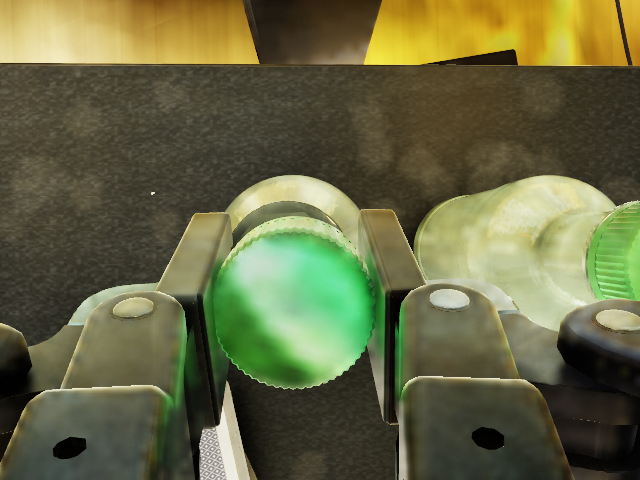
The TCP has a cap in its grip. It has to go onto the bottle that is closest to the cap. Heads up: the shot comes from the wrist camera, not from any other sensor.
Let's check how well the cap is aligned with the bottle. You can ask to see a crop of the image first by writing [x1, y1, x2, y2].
[140, 160, 410, 430]
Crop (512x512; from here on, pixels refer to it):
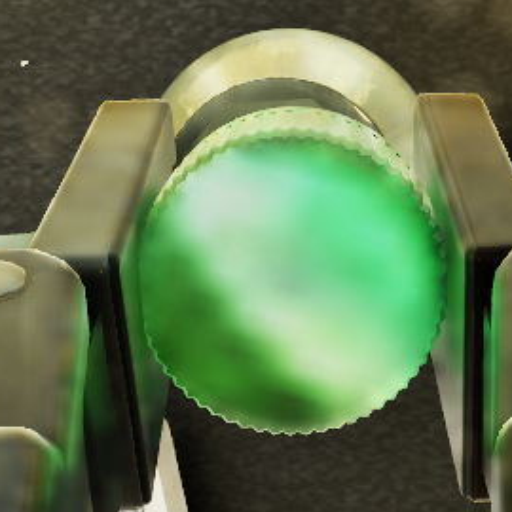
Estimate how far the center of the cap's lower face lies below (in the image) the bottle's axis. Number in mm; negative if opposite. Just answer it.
4
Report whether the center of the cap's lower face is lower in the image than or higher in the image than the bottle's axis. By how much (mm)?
Lower, 4 mm
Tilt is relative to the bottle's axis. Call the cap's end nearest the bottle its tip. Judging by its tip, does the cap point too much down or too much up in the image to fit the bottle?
up
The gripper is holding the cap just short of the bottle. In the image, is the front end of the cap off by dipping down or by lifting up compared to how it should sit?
up
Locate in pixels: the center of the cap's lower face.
(295, 244)
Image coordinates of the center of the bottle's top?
(276, 203)
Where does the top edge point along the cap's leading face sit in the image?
(294, 106)
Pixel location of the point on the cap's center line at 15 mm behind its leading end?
(291, 286)
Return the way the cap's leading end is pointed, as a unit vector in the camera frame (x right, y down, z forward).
[-0.02, -0.15, 0.99]
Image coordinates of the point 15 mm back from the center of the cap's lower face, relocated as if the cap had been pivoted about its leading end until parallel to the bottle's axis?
(292, 259)
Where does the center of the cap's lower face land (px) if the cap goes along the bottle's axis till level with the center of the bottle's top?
(295, 241)
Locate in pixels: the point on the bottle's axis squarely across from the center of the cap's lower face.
(275, 204)
